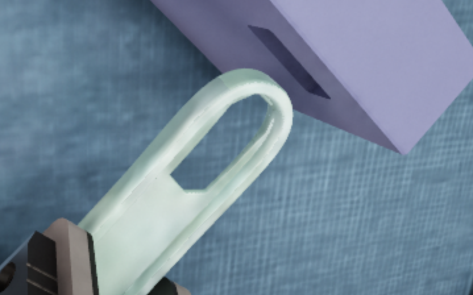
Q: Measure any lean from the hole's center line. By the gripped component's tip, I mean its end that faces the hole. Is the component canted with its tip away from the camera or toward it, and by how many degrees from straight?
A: Tip toward the camera, 13°
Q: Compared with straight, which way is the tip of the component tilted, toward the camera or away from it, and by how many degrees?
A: Toward the camera, 13°
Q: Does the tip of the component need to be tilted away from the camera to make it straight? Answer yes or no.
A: yes
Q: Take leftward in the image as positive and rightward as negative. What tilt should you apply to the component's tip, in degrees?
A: 2°
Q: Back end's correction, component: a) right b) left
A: a
